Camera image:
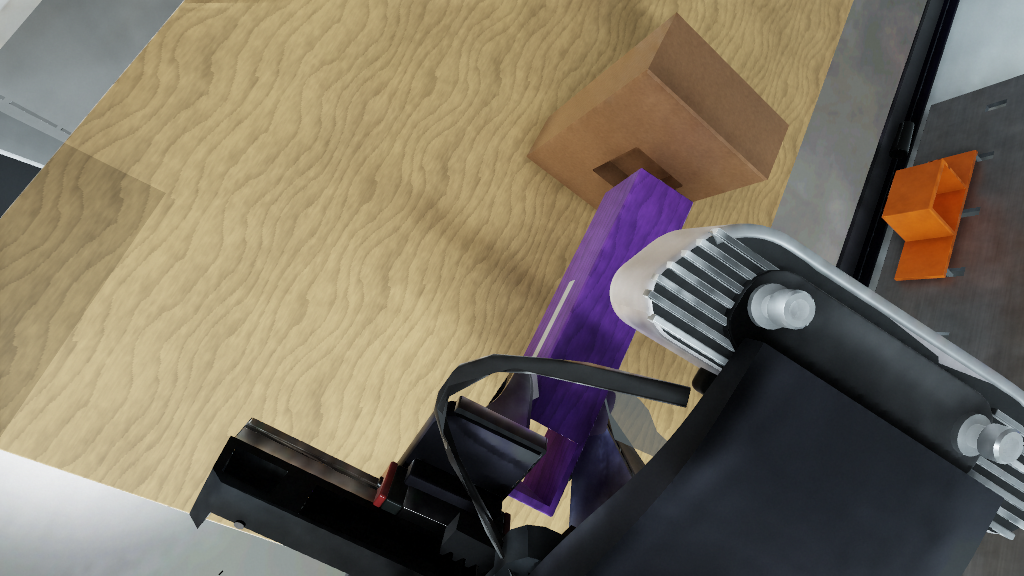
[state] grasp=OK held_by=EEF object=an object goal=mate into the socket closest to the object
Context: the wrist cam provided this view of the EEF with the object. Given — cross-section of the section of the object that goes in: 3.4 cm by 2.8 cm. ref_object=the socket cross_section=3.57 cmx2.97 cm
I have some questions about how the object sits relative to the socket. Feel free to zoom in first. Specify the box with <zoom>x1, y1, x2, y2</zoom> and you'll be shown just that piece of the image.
<zoom>380, 10, 790, 420</zoom>
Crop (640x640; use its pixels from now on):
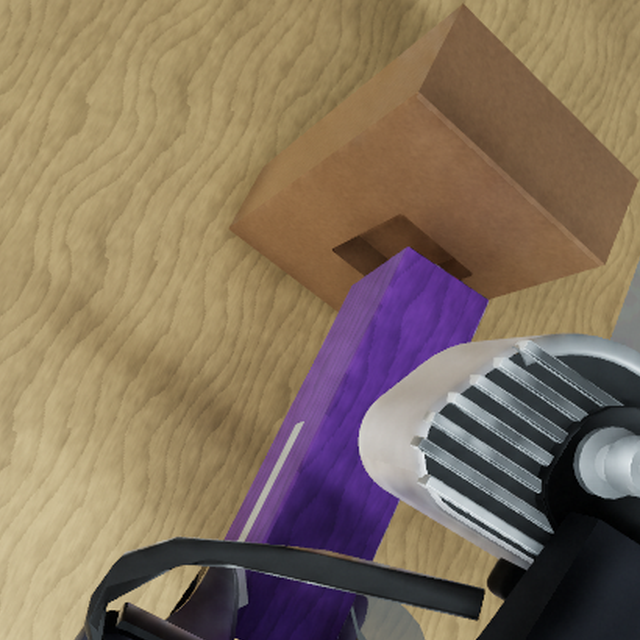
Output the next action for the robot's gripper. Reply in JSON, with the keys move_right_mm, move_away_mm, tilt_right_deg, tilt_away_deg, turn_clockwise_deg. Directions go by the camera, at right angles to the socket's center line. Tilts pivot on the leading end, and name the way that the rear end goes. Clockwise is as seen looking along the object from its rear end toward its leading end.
{"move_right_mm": -8.7, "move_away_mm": 7.6, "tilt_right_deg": 0, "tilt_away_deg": -1, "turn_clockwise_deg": 9}
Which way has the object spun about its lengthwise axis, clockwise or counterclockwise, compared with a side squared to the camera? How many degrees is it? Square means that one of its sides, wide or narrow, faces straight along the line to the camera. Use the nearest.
clockwise, 20°
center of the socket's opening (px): (398, 261)
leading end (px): (417, 291)
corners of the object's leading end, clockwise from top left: (351, 284), (408, 244), (491, 299), (424, 331)
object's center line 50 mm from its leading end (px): (346, 438)
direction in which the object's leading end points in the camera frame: [0.46, -0.86, 0.24]
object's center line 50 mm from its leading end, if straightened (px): (348, 438)
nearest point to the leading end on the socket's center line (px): (384, 292)
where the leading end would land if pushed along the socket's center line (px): (432, 259)
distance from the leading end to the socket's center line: 11.6 mm
